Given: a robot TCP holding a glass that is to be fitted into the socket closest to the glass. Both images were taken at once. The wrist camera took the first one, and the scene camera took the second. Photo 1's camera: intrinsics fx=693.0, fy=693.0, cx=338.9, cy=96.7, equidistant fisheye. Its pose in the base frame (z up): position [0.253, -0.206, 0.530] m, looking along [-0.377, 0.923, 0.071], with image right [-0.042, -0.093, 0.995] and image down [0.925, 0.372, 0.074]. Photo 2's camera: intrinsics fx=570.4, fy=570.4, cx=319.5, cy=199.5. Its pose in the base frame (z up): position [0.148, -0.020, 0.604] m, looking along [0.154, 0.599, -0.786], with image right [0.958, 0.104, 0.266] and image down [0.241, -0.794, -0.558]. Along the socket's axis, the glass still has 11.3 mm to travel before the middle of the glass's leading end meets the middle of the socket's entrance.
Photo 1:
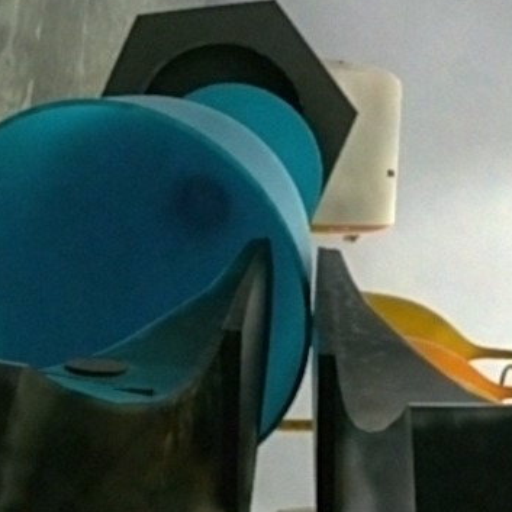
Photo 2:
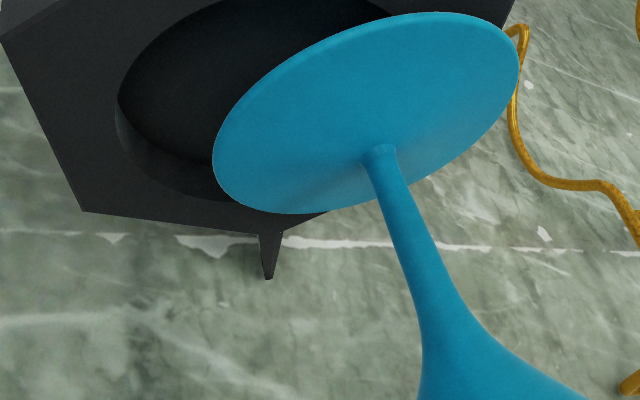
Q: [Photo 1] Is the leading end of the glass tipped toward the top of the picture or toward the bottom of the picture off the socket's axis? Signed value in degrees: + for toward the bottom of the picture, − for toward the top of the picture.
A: -6
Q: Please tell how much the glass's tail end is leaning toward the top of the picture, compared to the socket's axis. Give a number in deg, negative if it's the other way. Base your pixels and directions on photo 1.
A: -6
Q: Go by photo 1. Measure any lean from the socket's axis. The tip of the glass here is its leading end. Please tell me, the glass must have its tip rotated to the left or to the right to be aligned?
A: To the left.
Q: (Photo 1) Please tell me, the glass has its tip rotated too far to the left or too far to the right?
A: Too far to the right.
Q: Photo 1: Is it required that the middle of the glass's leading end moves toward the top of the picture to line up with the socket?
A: Yes
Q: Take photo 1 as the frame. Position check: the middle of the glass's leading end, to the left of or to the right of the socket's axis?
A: Right
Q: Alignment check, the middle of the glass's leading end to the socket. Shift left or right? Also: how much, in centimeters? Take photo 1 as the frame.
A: 0.76 cm left
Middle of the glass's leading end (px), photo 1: (232,173)
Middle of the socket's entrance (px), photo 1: (216,128)
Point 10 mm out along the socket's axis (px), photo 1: (214,128)
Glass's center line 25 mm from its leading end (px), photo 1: (221,184)
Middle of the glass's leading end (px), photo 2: (366,128)
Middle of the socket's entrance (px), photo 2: (276,117)
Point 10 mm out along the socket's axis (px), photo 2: (284,148)
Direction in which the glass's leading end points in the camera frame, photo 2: [-0.30, -0.86, 0.41]
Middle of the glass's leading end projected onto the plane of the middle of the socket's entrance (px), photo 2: (354,95)
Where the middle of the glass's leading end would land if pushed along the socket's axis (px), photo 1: (234,171)
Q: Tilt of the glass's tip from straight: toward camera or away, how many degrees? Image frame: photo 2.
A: Toward, 7°
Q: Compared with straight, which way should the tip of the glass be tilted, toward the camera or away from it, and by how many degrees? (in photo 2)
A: Away from the camera, 7°
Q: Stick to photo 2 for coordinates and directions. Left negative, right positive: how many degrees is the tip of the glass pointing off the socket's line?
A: -3°
